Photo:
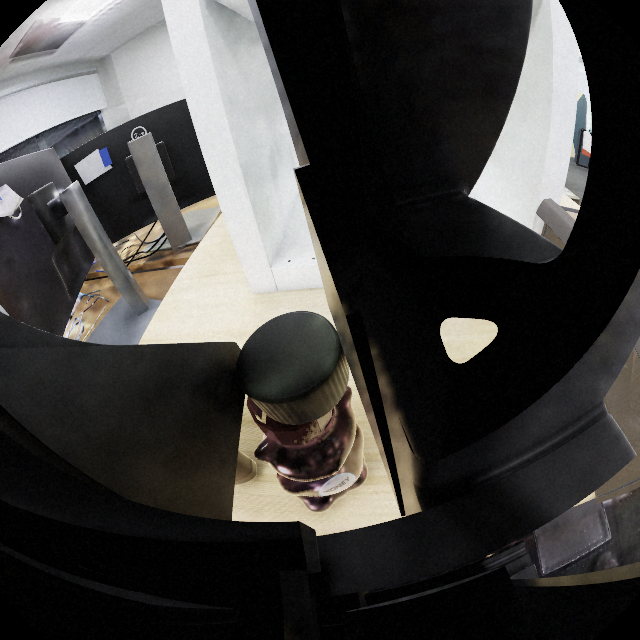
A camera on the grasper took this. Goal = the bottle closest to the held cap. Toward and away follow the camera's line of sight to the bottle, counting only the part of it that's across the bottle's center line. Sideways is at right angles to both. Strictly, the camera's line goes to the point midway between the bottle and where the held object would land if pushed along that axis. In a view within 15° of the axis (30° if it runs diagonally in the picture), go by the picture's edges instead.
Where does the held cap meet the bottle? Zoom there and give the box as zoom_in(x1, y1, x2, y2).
zoom_in(200, 250, 410, 460)
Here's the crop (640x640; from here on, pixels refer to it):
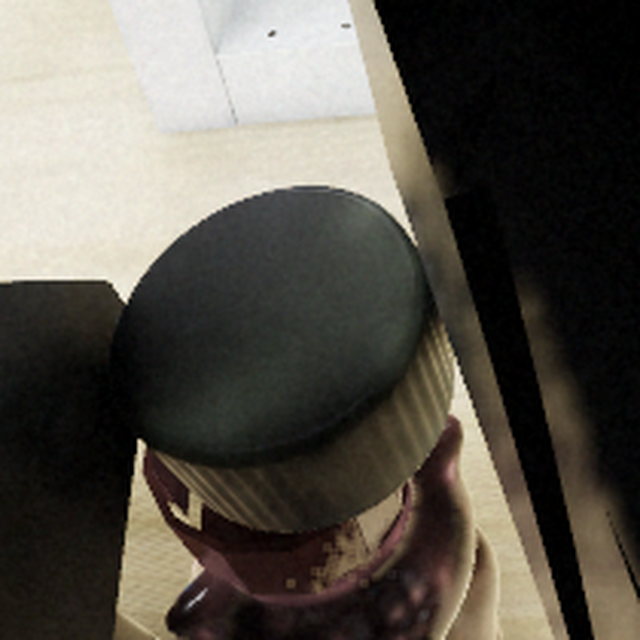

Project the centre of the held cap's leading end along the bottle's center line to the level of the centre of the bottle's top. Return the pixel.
[315, 411]

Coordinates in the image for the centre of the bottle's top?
[262, 436]

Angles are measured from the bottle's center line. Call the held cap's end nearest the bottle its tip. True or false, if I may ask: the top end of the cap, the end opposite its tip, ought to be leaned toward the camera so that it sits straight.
False

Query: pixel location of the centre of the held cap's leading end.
[307, 389]

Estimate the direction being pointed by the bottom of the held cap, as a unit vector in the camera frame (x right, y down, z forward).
[0.25, 0.60, 0.76]

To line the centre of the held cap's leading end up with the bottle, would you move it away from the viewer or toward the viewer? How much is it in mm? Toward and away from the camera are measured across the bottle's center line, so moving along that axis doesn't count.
toward, 0.5 mm

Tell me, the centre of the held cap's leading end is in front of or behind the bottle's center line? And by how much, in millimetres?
behind, 0.5 mm

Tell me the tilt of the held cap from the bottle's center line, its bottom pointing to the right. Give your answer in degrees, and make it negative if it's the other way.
7.6

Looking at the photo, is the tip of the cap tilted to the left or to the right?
To the right.

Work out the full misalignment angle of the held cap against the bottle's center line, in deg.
8.2°
